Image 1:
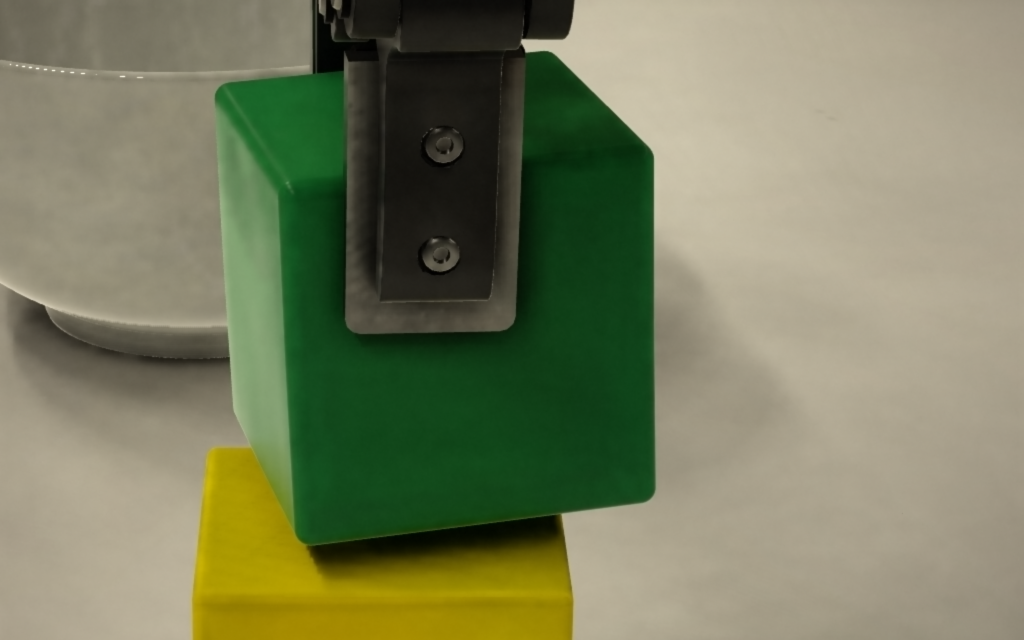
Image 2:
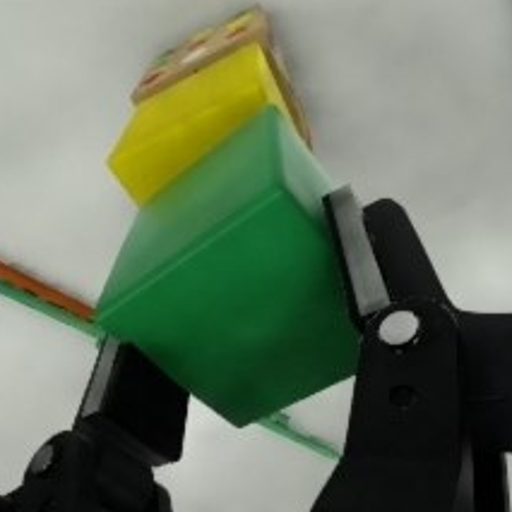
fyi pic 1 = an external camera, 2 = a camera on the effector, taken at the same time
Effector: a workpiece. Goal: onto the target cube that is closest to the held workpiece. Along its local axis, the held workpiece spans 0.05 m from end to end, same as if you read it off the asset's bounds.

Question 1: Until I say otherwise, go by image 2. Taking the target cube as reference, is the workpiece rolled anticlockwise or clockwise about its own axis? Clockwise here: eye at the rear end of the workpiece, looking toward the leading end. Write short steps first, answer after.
Across its leading end, its midline runs from (195, 257) to (324, 169)
Matched to the target cube, that would run from (185, 246) to (332, 183)
So it's rolled about 12° anticlockwise
Answer: Anticlockwise
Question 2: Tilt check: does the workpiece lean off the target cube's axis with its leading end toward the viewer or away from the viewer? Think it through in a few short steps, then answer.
Leading end at (255, 216)
50 mm back along its center line: (255, 335)
If it were straight, that would be at (258, 342)
The difference has a component of 7.5 px toward the viewer
At about 3.24 px/mm, that's 7.5 / 3.24 = 2.3 mm
Its rear end leans asin(2.3 / 50) = 3° that way, so its leading end points away from the viewer
Answer: Away
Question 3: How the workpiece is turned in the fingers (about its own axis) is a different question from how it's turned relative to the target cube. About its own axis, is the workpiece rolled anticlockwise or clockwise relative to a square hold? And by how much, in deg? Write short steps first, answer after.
Across its leading end, its midline runs from (195, 257) to (324, 169)
Square in the fingers, that would run from (189, 251) to (329, 177)
So it's rolled about 7° anticlockwise
Answer: Anticlockwise, 7°
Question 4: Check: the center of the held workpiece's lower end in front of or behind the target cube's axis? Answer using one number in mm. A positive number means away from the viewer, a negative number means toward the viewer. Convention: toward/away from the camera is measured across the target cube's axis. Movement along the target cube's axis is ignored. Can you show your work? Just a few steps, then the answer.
Image 2: leading end at (255, 216), target cube at (221, 198)
Image 1: leading end at (438, 460), target cube at (381, 515)
Let g be the gap along the axis, d the offset away from image 2's camera, and s the offset to the right in image 2
s ≈ 10.5 mm
In image 2 it looks 4.3 mm out along the axis: 0.5 g + 0.86 d - 0.07 s = 4.3
In image 1 it looks 7.6 mm out along the axis: 0.91 g - 0.2 d + 0.36 s = 7.6
Solving: g = 4.9 mm, d = 3.0 mm
Answer: 3.0
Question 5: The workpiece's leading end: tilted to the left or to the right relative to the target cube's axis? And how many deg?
Right, 1°
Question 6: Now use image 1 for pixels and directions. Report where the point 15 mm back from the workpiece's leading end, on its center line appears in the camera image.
(434, 359)
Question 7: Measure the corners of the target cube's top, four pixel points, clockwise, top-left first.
(206, 443), (554, 444), (575, 595), (189, 595)
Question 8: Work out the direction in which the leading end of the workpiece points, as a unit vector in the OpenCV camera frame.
[0.03, 0.94, 0.35]
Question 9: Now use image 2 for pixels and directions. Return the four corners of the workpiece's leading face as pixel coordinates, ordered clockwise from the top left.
(138, 203), (272, 98), (368, 228), (243, 303)
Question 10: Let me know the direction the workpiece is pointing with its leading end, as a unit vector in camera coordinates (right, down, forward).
[0.00, -0.59, 0.81]
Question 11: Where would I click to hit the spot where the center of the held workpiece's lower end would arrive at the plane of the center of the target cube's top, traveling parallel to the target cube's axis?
(255, 208)
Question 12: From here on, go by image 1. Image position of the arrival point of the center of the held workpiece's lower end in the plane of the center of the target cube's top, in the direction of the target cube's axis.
(437, 493)
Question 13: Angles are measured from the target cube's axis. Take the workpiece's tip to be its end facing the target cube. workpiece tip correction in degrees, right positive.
-3
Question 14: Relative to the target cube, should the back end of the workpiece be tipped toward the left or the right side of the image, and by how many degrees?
Toward the right side, 3 degrees
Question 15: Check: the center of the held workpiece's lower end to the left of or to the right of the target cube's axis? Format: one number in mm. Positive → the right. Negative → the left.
7.6
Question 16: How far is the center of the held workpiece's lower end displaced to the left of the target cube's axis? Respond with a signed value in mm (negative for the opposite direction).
-7.6
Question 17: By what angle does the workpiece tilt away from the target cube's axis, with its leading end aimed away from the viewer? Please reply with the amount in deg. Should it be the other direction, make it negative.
0
